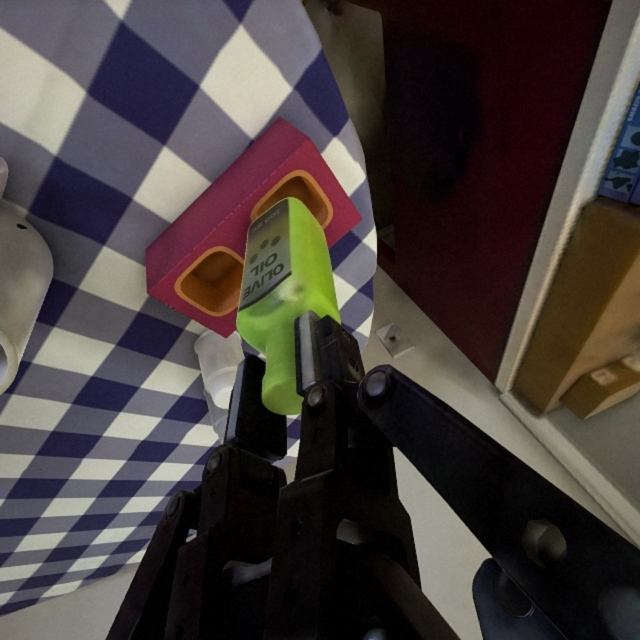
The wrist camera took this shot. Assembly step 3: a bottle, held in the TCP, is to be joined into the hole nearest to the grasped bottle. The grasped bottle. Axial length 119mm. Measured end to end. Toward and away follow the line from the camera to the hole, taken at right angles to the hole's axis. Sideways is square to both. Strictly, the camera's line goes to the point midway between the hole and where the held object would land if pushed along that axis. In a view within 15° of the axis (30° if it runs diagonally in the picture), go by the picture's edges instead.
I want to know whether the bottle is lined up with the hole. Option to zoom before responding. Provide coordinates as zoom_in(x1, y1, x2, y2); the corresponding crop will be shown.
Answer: zoom_in(180, 80, 560, 460)
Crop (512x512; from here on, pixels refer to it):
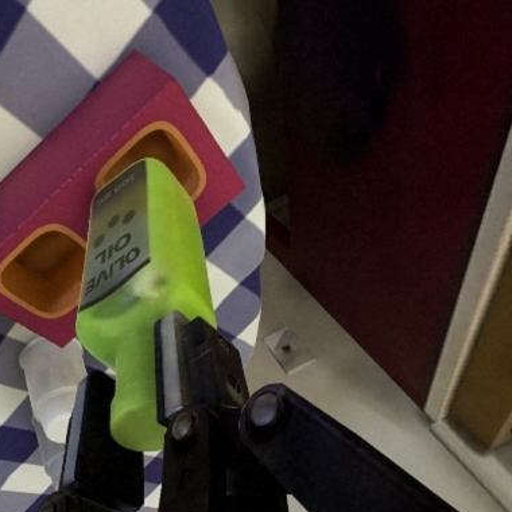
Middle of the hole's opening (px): (153, 182)
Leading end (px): (144, 206)
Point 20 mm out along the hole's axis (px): (167, 201)
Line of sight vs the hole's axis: 30.0 degrees
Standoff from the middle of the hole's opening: 11 mm
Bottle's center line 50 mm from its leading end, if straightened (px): (184, 265)
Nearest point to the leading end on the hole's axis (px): (161, 193)
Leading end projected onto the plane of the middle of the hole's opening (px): (136, 196)
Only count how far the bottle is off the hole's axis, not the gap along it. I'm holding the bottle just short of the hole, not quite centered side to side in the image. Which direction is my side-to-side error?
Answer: Leftward.
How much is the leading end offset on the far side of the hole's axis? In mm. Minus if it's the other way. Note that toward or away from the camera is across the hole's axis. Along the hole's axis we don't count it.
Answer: 0
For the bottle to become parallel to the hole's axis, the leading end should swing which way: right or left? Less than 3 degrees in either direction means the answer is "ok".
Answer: Left
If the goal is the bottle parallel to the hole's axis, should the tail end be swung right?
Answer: Yes
